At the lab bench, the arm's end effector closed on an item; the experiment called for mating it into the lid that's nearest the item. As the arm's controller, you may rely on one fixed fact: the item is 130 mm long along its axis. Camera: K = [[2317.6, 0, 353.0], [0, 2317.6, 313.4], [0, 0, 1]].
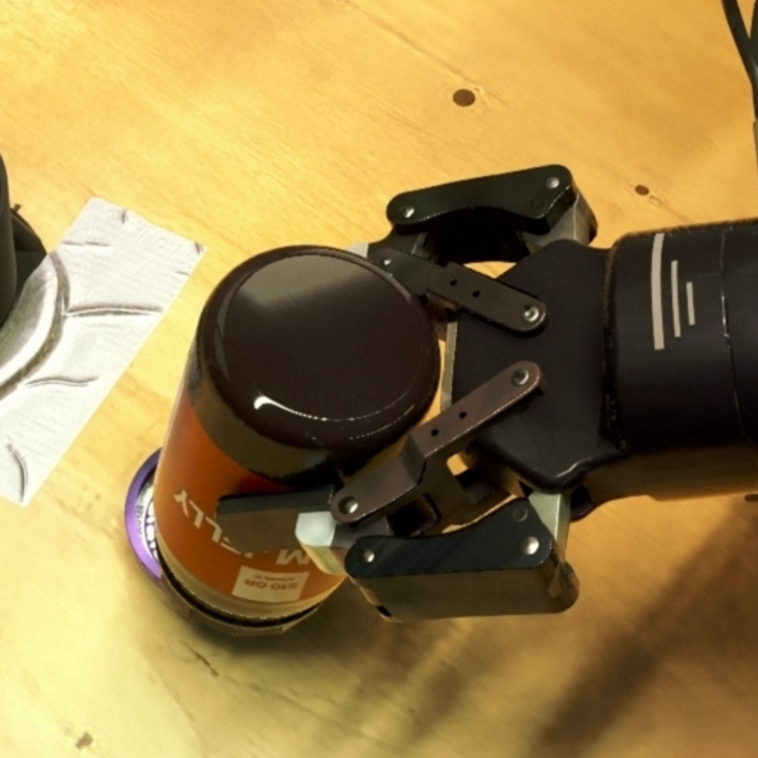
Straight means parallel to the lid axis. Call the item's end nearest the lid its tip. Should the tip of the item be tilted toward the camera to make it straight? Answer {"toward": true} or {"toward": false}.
{"toward": false}
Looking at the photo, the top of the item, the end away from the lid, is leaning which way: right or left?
right
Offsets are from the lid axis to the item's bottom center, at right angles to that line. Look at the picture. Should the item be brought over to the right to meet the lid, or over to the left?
left
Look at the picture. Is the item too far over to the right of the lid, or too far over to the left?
right
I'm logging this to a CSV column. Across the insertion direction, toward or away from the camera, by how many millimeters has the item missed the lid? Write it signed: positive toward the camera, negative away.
19
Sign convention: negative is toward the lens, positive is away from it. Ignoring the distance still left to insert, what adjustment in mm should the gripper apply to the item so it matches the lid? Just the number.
19
